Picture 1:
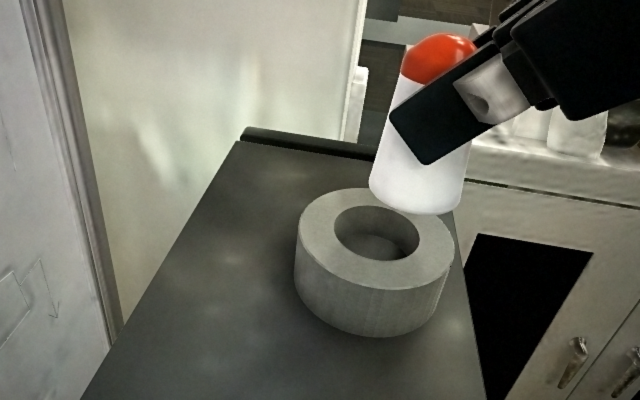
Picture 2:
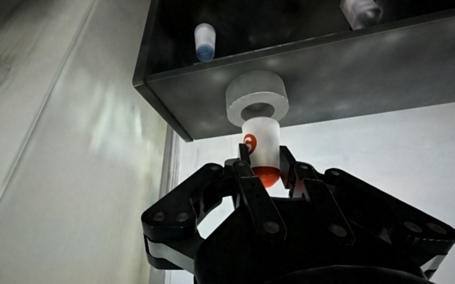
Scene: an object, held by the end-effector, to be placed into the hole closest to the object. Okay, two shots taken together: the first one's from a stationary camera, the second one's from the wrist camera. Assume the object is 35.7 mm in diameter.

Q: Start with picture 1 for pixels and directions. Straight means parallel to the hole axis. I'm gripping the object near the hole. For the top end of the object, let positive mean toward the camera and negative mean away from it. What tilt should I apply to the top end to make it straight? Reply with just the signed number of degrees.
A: 5

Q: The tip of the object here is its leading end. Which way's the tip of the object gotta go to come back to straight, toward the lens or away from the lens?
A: Away

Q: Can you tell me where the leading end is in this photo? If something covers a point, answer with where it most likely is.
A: [412, 192]

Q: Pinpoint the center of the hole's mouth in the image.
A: [376, 231]

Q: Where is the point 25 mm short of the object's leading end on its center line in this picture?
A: [427, 133]

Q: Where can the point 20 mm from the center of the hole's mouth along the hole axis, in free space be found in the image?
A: [385, 192]

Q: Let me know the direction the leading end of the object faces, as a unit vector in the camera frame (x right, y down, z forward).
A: [-0.12, 0.86, 0.50]

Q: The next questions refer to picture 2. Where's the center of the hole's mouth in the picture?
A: [257, 113]

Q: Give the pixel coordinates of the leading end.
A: [260, 125]

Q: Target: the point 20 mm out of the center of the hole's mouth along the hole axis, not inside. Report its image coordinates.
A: [259, 129]

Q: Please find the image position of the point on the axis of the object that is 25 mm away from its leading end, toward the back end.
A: [261, 149]

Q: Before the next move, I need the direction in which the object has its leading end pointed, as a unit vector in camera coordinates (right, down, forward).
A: [0.03, -0.90, 0.43]

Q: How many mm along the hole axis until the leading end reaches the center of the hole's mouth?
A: 22 mm

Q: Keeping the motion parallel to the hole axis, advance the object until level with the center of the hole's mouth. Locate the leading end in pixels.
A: [257, 107]

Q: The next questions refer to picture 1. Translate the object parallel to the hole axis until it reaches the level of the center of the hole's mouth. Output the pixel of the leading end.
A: [401, 236]

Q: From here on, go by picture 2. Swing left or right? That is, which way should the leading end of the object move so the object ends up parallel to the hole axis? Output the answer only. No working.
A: left

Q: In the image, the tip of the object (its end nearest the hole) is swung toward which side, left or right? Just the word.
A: right
